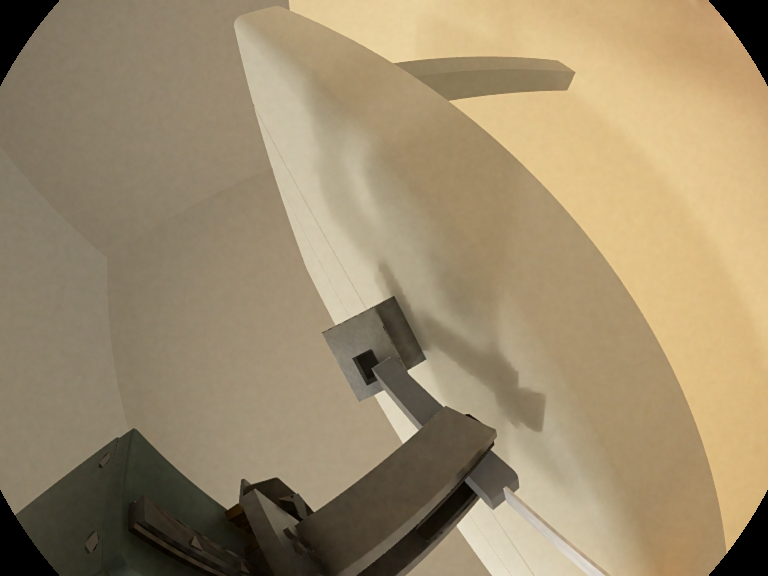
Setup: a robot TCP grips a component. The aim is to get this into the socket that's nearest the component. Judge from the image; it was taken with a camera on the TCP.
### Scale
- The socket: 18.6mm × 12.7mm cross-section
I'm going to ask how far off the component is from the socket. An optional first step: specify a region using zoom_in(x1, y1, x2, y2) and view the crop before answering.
zoom_in(320, 320, 430, 430)
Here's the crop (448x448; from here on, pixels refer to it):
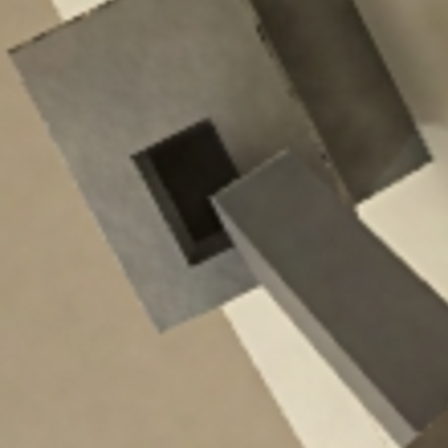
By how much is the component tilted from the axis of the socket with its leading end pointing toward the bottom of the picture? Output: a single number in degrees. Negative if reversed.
-16
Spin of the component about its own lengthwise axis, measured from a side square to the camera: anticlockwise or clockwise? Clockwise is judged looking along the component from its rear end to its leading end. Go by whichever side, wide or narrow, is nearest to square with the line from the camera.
clockwise
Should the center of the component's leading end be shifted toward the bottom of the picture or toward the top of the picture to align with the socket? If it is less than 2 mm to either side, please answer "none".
none
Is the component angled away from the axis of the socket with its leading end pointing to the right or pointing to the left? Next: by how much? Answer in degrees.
left, 24 degrees
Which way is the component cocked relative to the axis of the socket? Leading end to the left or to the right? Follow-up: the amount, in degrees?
left, 24 degrees
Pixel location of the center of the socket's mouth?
[199, 193]
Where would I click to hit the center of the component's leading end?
[262, 206]
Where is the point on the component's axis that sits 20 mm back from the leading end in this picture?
[328, 278]
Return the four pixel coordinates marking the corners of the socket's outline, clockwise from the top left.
[130, 155], [209, 117], [269, 230], [190, 267]
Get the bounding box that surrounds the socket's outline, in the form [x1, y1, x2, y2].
[130, 117, 269, 267]
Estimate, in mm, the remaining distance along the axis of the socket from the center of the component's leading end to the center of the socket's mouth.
Hard to tell when looking along the axis: roughly 1 to 20 mm. A look from the side would help.
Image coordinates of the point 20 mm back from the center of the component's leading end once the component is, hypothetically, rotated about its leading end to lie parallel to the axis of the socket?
[263, 243]
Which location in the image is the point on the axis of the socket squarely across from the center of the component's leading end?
[198, 201]
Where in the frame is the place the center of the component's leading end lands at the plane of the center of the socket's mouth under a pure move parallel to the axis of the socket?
[262, 197]
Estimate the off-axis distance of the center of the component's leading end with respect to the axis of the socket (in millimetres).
8.9 mm
